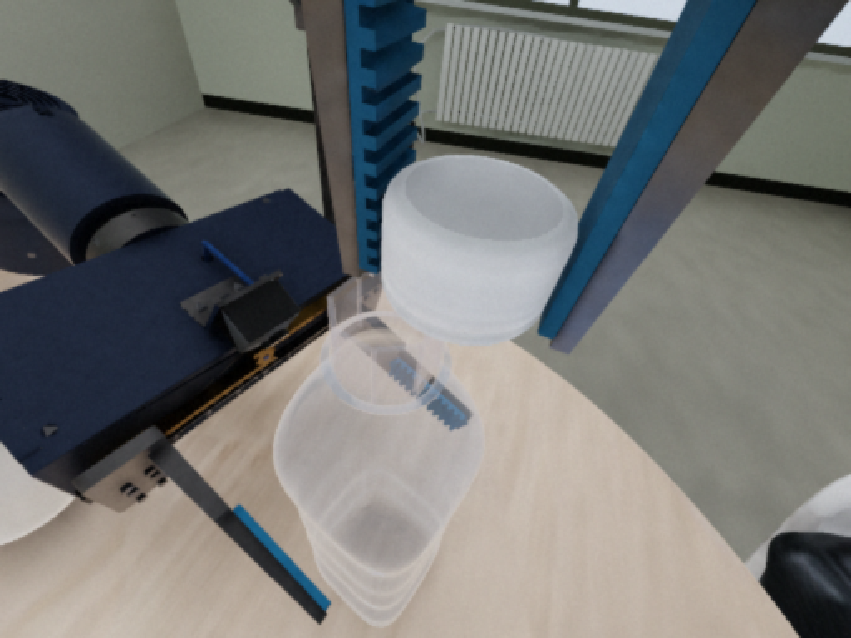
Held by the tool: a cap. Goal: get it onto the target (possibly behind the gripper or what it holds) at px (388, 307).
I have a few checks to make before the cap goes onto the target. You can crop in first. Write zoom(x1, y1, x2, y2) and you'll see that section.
zoom(260, 20, 670, 430)
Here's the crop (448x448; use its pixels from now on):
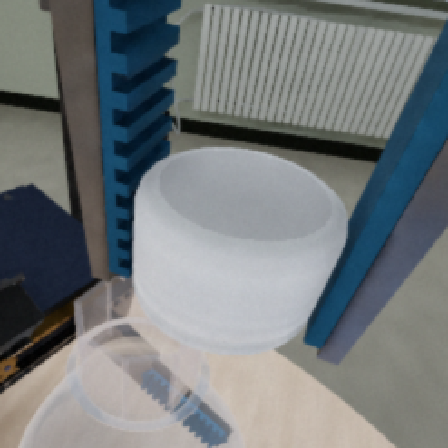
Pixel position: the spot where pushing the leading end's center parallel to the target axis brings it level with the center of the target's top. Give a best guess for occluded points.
(213, 323)
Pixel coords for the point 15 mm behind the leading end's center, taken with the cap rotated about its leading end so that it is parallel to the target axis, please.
(236, 224)
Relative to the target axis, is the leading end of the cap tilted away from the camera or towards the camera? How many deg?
3 deg away
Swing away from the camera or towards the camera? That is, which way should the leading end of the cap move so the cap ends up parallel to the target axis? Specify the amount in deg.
3 deg towards
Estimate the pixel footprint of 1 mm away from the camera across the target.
3.4
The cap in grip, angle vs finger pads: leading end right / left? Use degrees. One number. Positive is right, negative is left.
0
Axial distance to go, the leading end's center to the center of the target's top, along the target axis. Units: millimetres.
7.6 mm
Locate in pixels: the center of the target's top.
(140, 313)
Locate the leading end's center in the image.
(220, 294)
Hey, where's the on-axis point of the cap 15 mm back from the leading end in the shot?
(236, 227)
